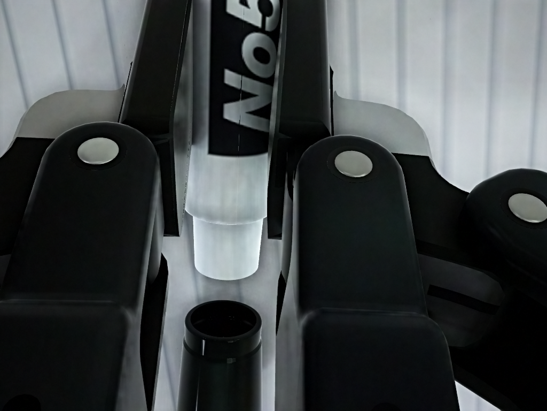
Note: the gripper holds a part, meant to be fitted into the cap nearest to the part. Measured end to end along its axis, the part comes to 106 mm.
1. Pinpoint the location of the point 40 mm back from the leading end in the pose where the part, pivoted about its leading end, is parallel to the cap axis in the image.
(235, 48)
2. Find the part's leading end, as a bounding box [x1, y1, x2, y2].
[194, 248, 258, 280]
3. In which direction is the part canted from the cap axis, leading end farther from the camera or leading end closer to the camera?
farther
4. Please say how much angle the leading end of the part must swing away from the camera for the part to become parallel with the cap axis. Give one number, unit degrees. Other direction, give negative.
-1.6
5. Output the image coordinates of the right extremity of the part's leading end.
(258, 264)
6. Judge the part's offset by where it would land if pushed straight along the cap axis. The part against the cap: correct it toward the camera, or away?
away
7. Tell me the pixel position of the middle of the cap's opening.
(223, 318)
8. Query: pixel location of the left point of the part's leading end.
(194, 262)
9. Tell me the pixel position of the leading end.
(226, 263)
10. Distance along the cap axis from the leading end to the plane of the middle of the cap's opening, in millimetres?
13.3 mm
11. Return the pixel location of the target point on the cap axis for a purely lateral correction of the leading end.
(225, 259)
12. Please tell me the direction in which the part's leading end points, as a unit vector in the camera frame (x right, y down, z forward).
[-0.06, 0.91, 0.40]
